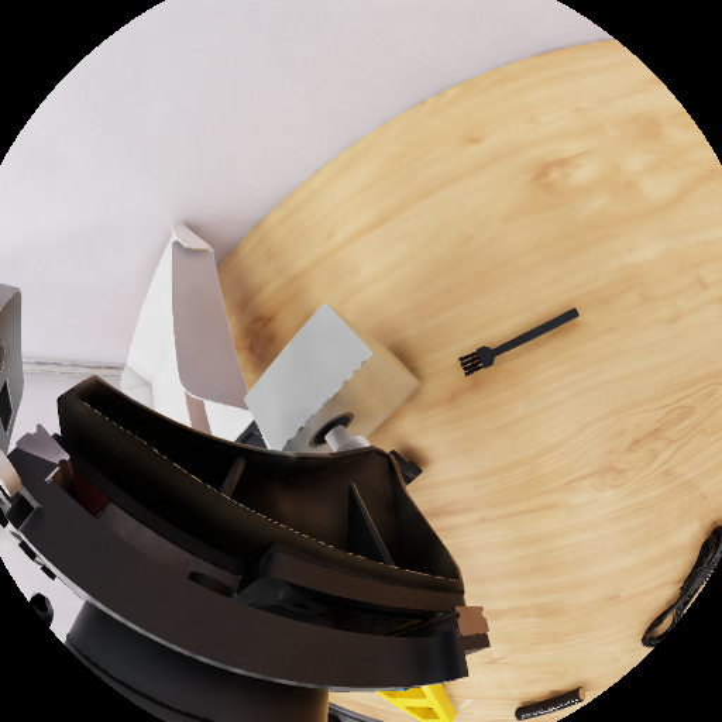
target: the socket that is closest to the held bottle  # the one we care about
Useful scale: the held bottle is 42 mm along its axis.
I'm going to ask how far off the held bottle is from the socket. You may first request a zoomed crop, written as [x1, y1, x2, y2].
[270, 340, 420, 490]
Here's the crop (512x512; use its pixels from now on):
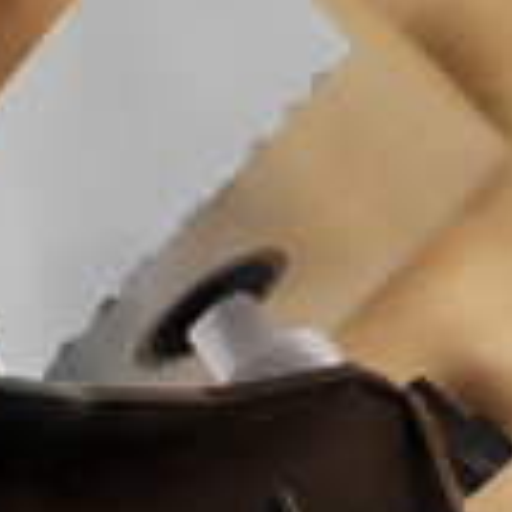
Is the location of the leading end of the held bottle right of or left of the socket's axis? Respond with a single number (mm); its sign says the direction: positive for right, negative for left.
0.4
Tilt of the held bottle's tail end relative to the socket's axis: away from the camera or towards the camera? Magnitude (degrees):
towards, 3.1°
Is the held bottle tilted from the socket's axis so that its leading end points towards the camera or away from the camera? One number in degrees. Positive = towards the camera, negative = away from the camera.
-3.1
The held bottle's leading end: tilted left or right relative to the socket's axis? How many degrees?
left, 1.3°
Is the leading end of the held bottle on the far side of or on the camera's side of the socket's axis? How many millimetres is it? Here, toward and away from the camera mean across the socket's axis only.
far side, 2.7 mm
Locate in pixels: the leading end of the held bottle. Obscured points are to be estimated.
(220, 318)
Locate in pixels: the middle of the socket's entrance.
(212, 311)
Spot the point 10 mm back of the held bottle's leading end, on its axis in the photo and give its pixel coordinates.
(259, 367)
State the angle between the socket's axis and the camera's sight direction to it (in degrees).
70.6°
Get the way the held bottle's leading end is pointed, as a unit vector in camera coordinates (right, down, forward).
[-0.61, -0.62, 0.49]
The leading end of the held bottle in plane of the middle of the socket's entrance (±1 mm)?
yes
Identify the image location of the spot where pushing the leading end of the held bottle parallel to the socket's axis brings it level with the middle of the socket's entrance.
(217, 314)
